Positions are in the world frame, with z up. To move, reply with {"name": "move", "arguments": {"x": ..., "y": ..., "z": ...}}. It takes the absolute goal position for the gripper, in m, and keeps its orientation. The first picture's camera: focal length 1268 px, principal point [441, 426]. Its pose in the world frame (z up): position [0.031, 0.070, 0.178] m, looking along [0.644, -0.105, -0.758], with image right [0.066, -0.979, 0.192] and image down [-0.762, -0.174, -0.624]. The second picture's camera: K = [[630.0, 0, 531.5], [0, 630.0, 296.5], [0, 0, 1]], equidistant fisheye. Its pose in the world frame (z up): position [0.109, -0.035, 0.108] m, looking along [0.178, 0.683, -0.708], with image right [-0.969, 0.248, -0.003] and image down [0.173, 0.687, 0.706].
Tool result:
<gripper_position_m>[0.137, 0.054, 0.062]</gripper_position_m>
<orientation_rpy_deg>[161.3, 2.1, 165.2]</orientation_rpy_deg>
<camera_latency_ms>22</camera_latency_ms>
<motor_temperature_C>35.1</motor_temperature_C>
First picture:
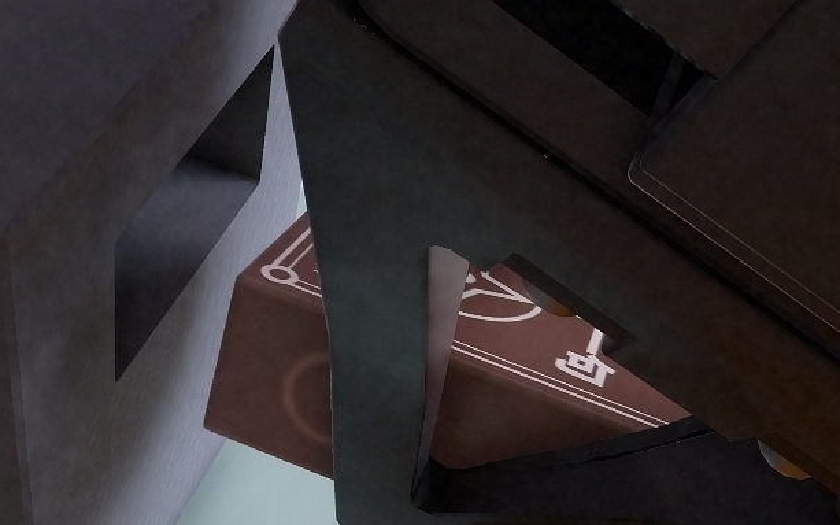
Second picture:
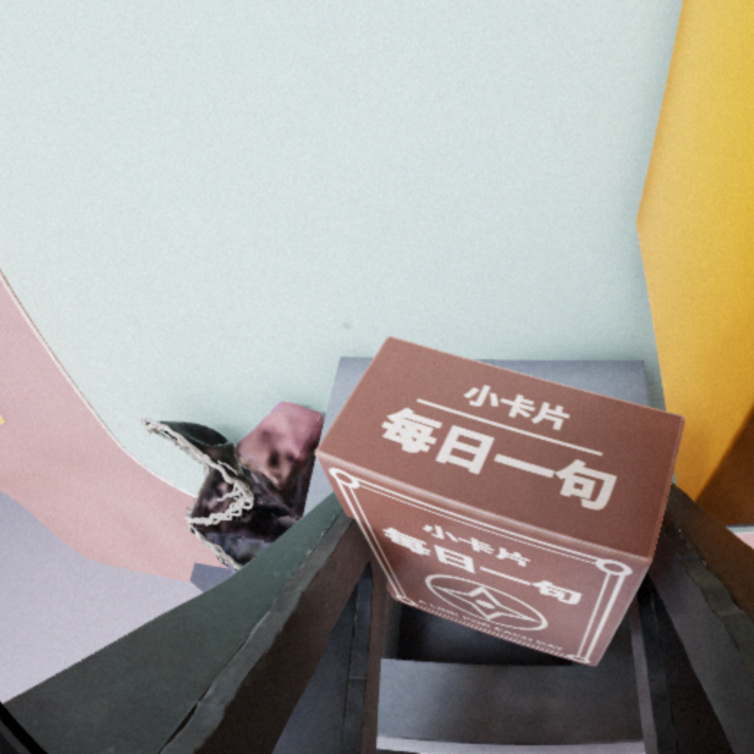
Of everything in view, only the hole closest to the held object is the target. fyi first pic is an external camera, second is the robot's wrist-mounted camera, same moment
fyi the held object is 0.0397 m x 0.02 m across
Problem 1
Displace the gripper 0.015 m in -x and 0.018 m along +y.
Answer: {"name": "move", "arguments": {"x": 0.122, "y": 0.072, "z": 0.062}}
